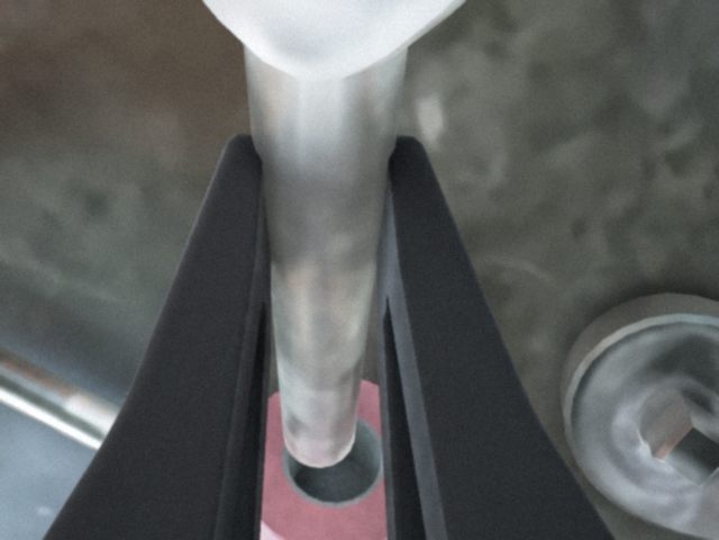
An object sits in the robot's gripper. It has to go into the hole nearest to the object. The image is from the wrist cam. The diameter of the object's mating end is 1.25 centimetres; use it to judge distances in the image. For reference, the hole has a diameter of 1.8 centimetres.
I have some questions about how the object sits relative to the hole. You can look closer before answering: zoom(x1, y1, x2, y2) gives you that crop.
zoom(120, 140, 520, 540)
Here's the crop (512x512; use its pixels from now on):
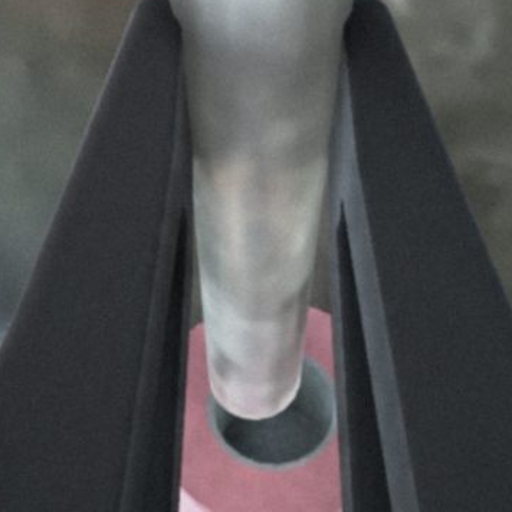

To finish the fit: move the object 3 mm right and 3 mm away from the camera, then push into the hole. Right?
No. Swing the object's back end 6.8° away from the camera, pivoting on its leading end. Then make that move, and guide it straight in.
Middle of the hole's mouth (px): (274, 406)
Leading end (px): (254, 378)
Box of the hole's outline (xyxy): [214, 353, 333, 463]
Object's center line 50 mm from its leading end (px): (258, 202)
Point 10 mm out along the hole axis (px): (275, 375)
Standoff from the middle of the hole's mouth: 14 mm
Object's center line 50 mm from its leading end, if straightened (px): (259, 153)
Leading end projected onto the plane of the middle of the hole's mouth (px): (253, 422)
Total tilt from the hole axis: 6.8°
